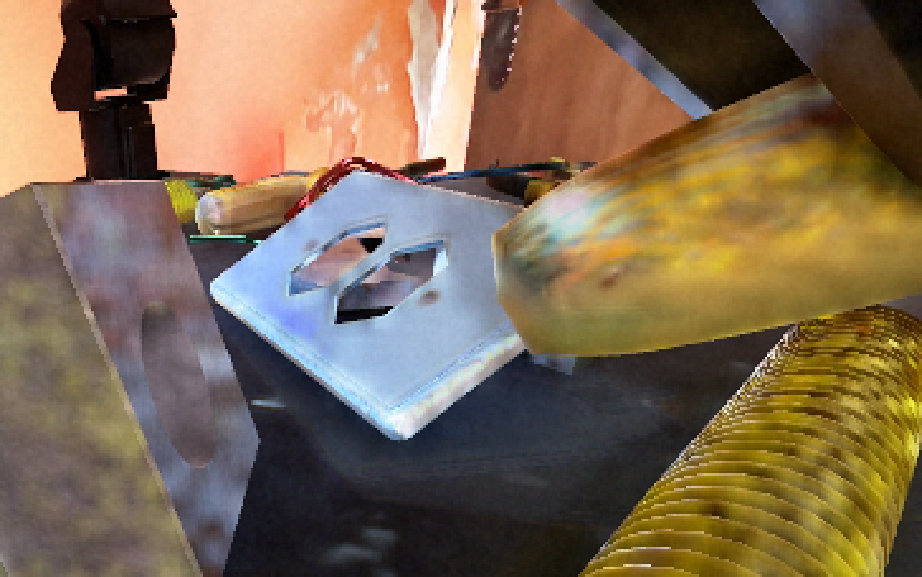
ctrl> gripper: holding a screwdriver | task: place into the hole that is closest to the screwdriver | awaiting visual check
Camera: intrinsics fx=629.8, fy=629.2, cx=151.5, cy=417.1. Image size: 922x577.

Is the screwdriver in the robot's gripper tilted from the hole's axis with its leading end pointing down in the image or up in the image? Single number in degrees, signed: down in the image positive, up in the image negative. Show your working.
Leading end at [498, 298]
20 mm back along its center line: [743, 219]
If it were straight, that would be at [744, 221]
The difference has a component of 2.5 px up in the image
At about 11.29 px/mm, that's 2.5 / 11.29 = 0.2 mm
Its tail end leans asin(0.2 / 20) = 1° that way, so its leading end points down in the image
Answer: +1

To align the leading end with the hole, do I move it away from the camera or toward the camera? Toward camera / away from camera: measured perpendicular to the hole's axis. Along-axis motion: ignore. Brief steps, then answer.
Leading end at [498, 298], hole at [181, 383]
Gap along the axis ≈ 35.4 mm
Pushed straight in, it lands at [177, 398]
Its miss has a component of 8.1 px toward the camera
Scale that way ≈ 2.54 px/mm
Offset = 8.1 / 2.54 = 3.2 mm
Answer: Away

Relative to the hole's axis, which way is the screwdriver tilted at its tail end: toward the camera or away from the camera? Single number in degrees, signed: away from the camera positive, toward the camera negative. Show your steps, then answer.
If it were straight, the screwdriver would be seen about 99° from end-on
It's seen about 99° from end-on
Its tail end leans 99 - 99 = 0°
Answer: 0

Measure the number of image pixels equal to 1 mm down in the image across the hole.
8.0

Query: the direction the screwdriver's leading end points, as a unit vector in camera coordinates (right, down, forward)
[-0.89, 0.28, 0.36]

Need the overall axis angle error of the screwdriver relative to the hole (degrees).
1°
